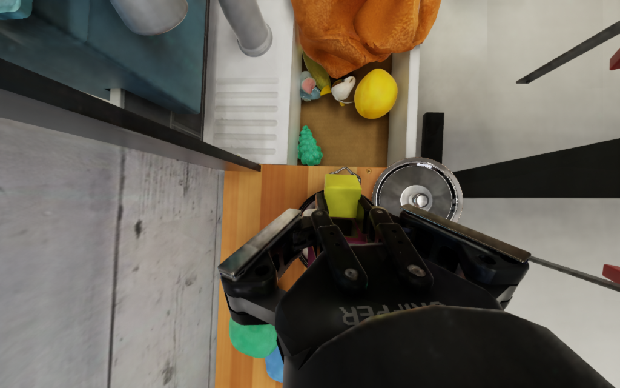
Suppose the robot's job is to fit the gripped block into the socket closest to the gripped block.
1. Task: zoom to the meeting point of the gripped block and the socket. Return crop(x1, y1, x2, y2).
crop(280, 150, 380, 250)
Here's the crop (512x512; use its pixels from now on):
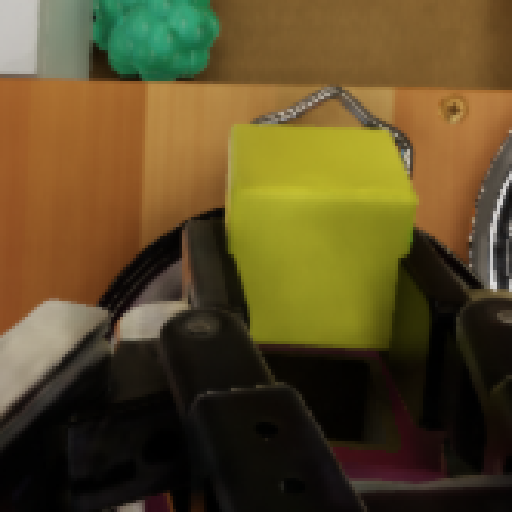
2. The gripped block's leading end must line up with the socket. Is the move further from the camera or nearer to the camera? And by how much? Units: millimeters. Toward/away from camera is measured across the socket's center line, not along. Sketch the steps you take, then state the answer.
Leading end at (302, 303), socket at (287, 392)
Gap along the axis ≈ 14.2 mm
Pushed straight in, it lands at (296, 374)
Its miss has a component of 18.0 px further from the camera
Scale that way ≈ 2.38 px/mm
Offset = 18.0 / 2.38 = 7.6 mm
So: Nearer, 7.6 mm
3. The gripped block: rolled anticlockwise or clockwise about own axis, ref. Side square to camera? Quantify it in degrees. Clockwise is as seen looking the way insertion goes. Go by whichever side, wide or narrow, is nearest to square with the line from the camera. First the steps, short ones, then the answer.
Across its leading end, its midline runs from (222, 299) to (382, 307)
Square to the camera, that would run from (223, 294) to (383, 313)
So it's rolled about 7° anticlockwise
So: Anticlockwise, 7 deg
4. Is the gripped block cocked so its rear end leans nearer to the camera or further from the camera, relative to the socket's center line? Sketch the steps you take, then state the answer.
Leading end at (302, 303)
20 mm back along its center line: (312, 204)
If it were straight, that would be at (310, 197)
The difference has a component of 5.2 px nearer to the camera
At about 1.44 px/mm, that's 5.2 / 1.44 = 3.6 mm
Its rear end leans asin(3.6 / 20) = 10° that way, so its leading end points further from the camera
So: Nearer
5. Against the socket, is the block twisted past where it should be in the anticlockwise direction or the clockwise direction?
anticlockwise
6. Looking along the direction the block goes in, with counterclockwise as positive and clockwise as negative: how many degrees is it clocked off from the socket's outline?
3°
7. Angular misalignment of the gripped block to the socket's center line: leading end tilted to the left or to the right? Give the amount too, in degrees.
Left, 1 deg
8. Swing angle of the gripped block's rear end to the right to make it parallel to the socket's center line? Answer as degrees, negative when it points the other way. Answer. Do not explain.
-1
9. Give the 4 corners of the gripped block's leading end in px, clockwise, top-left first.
(222, 260), (371, 267), (395, 354), (222, 345)
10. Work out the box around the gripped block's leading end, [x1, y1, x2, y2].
[222, 260, 395, 354]
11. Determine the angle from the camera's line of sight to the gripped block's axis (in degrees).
59 deg
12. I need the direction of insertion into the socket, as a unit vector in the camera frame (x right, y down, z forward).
[-0.02, 0.96, 0.28]
